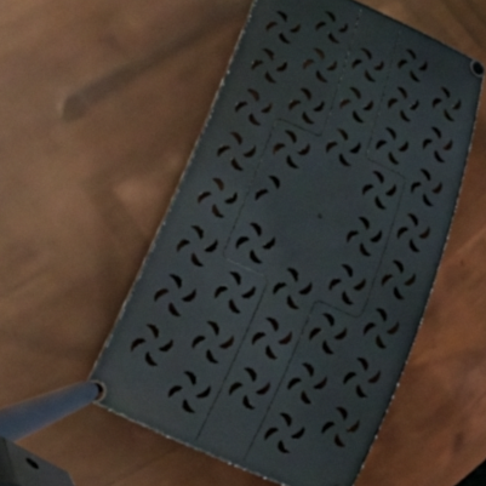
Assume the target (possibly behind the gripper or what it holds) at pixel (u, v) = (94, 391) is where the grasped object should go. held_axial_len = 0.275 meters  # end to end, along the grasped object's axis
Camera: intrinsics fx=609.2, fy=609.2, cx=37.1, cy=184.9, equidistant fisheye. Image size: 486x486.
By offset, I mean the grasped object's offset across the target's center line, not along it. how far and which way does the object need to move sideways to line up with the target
2.1 mm right
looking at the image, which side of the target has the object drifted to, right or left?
left
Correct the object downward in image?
Yes
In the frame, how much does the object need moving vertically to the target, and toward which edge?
3.4 mm, toward the bottom edge
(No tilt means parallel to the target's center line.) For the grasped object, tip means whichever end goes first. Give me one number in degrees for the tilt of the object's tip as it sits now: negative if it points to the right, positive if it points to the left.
-8.7°
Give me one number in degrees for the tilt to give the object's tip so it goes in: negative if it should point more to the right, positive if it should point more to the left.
+8.7°
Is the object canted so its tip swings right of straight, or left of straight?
Right
